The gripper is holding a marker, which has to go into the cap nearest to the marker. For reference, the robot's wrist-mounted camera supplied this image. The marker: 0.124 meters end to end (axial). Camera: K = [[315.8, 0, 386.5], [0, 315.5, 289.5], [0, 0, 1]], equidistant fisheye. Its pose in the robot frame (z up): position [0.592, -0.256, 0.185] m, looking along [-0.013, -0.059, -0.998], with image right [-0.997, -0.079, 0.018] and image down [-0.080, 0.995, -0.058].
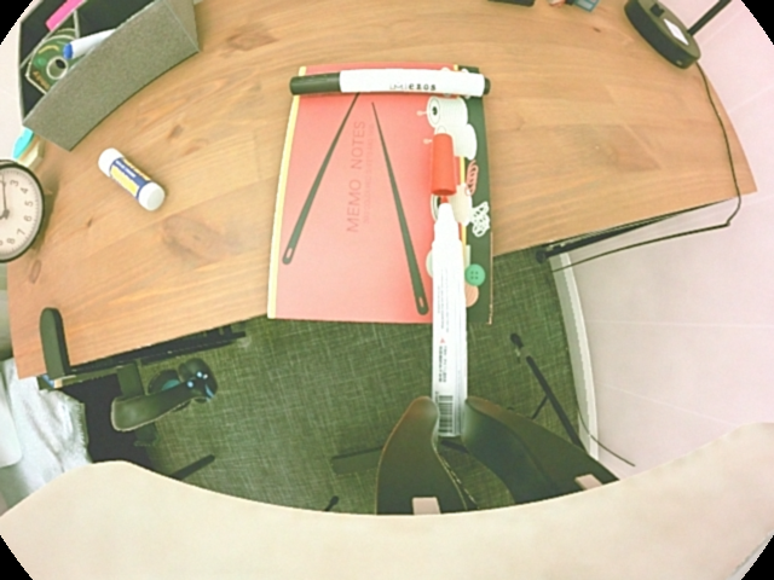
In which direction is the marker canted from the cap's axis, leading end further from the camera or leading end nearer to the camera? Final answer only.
further
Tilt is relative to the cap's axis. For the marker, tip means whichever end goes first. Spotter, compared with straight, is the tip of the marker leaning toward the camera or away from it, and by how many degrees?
Away from the camera, 15°
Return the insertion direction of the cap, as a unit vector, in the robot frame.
[0.05, -1.00, 0.04]
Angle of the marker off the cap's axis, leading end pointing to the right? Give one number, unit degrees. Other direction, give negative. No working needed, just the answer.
-3
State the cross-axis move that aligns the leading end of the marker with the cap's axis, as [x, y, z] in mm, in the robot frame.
[0.9, 0.1, 1.7]
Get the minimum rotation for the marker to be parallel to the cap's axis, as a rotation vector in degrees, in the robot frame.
[-15, -1, 0]
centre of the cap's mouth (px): (443, 192)
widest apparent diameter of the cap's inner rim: 22 px
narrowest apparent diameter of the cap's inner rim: 7 px
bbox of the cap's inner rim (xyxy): [432, 188, 454, 195]
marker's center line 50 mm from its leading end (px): (448, 281)
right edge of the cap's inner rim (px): (454, 192)
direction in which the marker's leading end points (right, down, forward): [0.03, -0.96, 0.29]
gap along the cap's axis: 2.7 mm
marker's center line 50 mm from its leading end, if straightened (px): (443, 286)
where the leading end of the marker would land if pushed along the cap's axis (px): (444, 193)
